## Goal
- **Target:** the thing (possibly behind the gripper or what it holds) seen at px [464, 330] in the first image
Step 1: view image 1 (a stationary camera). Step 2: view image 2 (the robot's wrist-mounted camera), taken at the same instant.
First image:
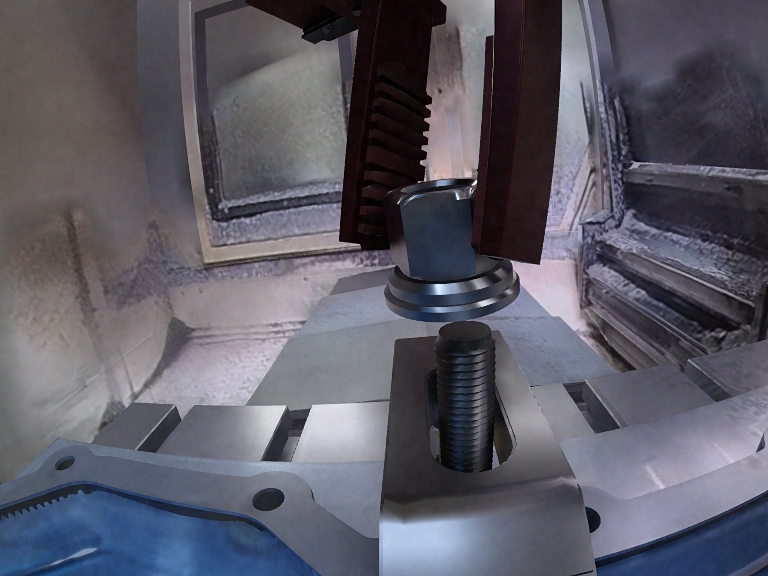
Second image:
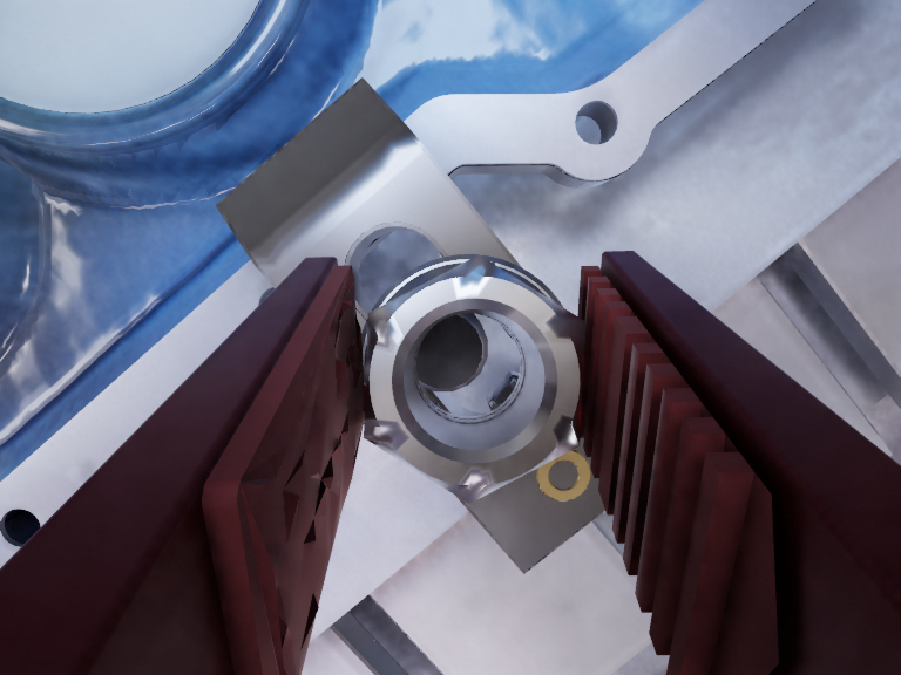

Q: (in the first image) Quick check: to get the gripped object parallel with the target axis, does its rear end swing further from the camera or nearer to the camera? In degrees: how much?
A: Further, 6°
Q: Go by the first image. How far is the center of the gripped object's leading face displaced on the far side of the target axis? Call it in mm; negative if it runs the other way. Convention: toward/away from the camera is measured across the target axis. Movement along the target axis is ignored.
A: +3
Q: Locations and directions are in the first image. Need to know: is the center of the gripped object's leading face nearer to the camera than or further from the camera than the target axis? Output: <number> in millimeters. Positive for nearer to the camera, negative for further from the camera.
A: -3
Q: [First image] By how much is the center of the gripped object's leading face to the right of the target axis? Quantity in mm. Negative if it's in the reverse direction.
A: -2
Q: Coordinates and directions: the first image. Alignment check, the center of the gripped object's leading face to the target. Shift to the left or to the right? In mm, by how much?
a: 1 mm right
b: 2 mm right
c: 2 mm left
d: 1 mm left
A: b
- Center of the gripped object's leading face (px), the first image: [452, 290]
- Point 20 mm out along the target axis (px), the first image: [460, 247]
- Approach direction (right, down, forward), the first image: [0.11, 0.96, 0.28]
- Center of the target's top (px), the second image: [443, 351]
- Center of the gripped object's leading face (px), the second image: [468, 365]
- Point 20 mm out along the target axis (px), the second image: [445, 373]
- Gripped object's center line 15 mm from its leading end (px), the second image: [471, 373]
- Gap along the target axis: 9 mm
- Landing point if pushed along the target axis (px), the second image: [465, 355]
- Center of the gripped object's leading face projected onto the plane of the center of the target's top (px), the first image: [454, 326]
